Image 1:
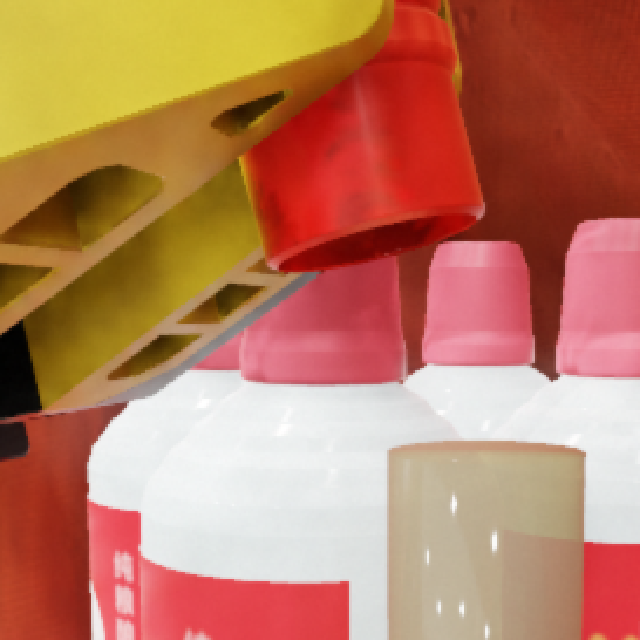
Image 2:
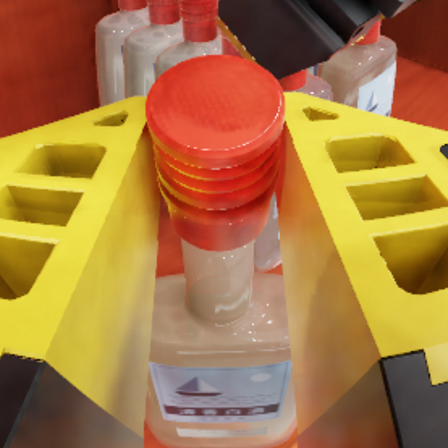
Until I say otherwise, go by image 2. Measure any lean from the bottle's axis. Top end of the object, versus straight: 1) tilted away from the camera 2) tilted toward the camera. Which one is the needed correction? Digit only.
1

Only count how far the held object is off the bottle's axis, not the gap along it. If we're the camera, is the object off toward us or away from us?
toward us

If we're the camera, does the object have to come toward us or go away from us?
away from us
